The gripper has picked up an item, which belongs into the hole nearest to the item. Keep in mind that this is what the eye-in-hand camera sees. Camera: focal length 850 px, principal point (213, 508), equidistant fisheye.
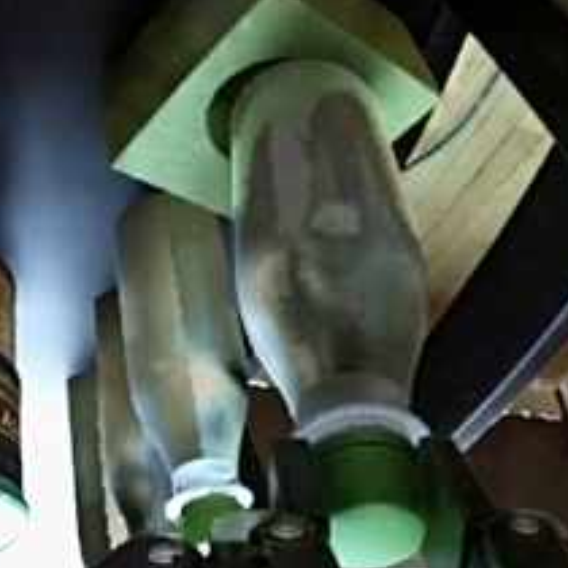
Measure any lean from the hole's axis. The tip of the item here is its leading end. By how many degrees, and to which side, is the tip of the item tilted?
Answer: 4° to the right
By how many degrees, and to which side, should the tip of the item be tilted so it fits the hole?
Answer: 4° to the left
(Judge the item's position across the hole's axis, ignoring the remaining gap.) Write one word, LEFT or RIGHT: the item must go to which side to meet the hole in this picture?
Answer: LEFT
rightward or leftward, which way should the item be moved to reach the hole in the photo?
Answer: leftward
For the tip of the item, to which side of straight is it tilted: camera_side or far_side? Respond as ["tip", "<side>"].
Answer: ["tip", "far_side"]
